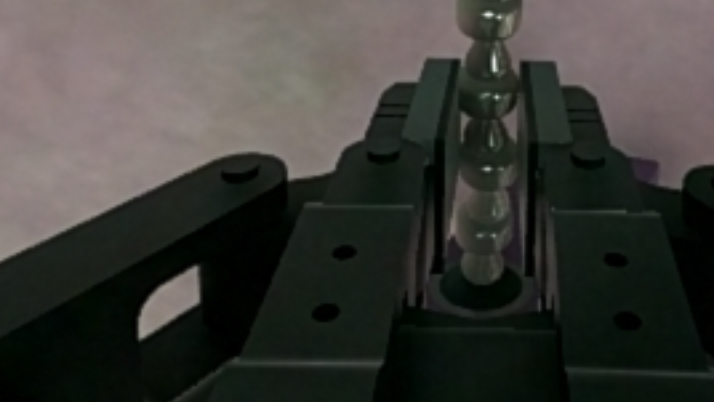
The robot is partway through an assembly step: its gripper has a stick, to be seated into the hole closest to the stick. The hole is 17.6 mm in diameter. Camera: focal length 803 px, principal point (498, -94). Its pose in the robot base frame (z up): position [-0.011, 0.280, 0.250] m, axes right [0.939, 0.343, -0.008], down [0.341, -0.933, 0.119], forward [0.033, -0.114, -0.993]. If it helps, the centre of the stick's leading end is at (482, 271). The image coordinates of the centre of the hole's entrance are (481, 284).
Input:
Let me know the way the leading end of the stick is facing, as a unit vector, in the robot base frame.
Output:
[0.30, -0.91, -0.29]
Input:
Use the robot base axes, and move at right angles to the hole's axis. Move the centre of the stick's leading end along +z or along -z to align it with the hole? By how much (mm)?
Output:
0 mm
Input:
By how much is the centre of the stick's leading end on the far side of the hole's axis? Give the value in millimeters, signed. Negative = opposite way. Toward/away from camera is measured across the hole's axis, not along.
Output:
0
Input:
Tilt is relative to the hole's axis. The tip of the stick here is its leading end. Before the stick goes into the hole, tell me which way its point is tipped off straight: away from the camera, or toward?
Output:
Away
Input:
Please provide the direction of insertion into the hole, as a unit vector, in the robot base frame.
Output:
[0.33, -0.95, 0.00]
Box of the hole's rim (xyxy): [438, 261, 523, 310]
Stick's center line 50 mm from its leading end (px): (486, 71)
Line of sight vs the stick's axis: 41.8 degrees
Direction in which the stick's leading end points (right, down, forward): [-0.02, 0.92, 0.40]
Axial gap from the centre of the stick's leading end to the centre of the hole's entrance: 3 mm
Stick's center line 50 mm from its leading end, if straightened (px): (486, 37)
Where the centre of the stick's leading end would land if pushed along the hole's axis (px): (482, 285)
